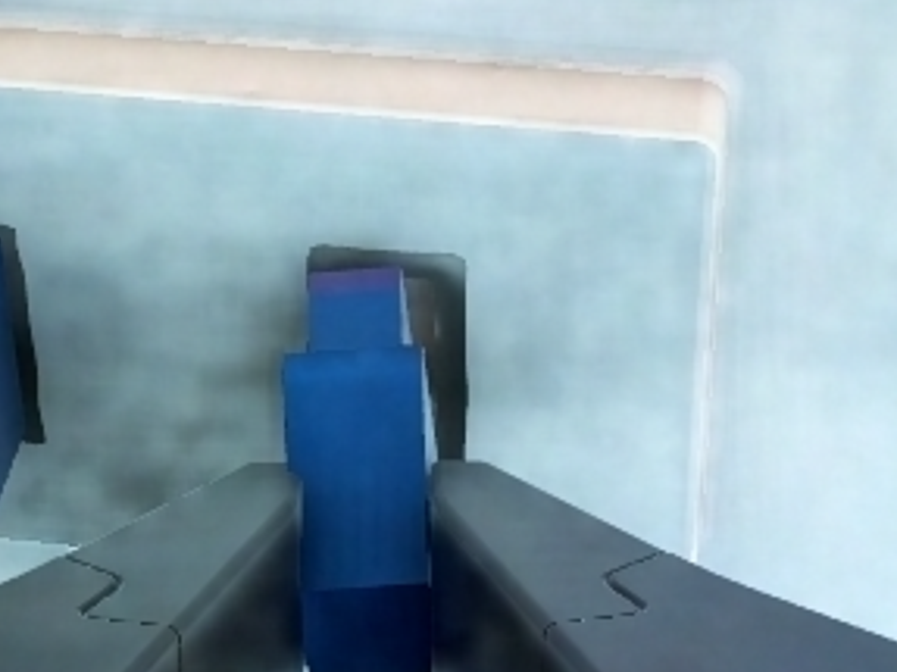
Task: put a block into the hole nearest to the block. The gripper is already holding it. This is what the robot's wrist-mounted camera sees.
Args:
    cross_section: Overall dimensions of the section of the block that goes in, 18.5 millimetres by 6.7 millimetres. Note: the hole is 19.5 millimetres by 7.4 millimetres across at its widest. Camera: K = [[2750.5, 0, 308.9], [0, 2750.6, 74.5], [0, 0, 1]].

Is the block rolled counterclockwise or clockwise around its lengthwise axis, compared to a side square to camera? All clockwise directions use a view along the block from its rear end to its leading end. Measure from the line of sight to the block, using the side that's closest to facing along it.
counterclockwise

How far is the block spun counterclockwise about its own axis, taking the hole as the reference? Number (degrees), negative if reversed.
4

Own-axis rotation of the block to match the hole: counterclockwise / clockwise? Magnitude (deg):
clockwise, 4°

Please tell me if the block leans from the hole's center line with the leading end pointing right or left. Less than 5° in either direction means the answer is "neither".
left

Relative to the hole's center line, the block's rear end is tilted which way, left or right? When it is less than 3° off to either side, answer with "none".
right

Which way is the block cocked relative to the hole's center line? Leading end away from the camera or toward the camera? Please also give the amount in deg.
0°

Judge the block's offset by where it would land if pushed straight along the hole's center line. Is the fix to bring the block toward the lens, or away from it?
Away from the lens, 10.0 mm.

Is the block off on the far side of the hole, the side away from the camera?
No

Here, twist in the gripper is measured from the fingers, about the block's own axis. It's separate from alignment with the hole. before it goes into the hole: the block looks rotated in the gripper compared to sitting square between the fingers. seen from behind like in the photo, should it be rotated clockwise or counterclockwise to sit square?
clockwise

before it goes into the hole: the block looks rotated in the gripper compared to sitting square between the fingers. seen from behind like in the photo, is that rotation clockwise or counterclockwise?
counterclockwise

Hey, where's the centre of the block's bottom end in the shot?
(369, 359)

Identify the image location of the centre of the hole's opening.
(389, 368)

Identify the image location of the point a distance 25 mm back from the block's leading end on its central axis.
(368, 622)

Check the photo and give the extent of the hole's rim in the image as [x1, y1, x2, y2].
[339, 271, 437, 460]

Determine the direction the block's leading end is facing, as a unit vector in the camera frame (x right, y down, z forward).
[0.02, -0.63, 0.78]

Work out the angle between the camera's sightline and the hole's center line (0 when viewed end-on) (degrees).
44°

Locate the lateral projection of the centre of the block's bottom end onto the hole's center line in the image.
(369, 458)

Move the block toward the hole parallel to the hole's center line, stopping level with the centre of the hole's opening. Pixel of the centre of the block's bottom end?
(390, 271)

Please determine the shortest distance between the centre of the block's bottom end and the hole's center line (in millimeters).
10.2 mm
